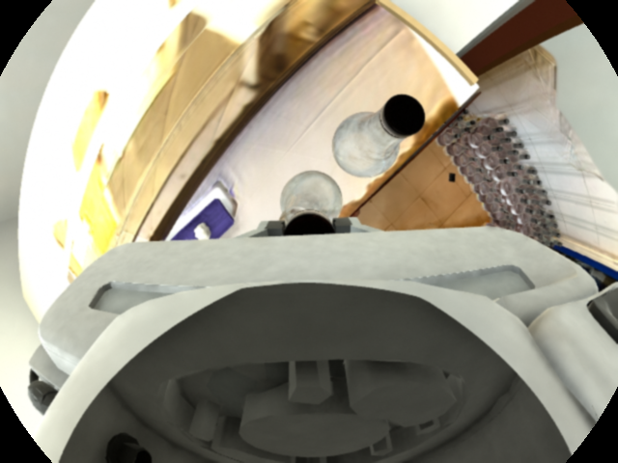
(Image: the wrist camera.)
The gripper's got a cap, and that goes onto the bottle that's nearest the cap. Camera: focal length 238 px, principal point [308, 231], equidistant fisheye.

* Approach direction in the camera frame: [0.09, -0.24, 0.97]
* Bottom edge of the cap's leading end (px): [309, 256]
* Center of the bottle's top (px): [293, 228]
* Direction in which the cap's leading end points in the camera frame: [-0.01, -0.24, 0.97]
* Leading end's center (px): [309, 233]
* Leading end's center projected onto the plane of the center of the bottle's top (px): [312, 225]
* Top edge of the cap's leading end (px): [309, 209]
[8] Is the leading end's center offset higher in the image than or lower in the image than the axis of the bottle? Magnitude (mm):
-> 2.2 mm higher
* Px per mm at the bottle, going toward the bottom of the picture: 1.4
